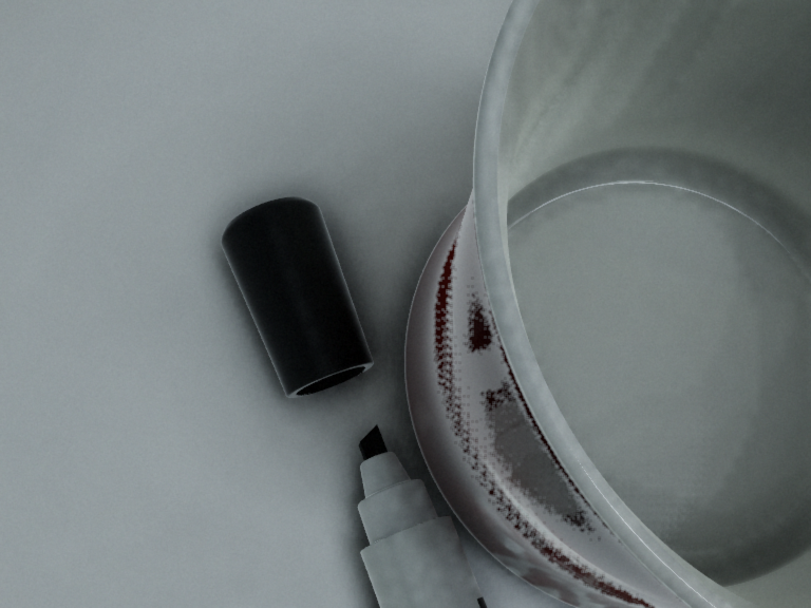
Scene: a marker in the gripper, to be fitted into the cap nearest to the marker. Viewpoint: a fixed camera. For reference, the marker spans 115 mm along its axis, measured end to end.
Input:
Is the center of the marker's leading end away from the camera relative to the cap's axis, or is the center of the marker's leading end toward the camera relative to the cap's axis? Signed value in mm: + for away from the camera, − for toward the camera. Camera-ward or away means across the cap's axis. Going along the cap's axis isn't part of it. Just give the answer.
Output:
2
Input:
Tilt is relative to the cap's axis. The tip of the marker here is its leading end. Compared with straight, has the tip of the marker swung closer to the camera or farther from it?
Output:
farther
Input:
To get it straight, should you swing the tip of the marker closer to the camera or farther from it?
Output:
closer
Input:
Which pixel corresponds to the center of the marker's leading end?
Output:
[368, 428]
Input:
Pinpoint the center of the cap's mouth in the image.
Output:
[330, 380]
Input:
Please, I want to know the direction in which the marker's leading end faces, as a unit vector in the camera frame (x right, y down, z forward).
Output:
[-0.37, -0.87, 0.33]
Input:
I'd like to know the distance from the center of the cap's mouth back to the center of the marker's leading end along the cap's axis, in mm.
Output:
10 mm
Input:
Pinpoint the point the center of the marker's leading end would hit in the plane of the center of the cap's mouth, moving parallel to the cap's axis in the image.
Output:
[348, 375]
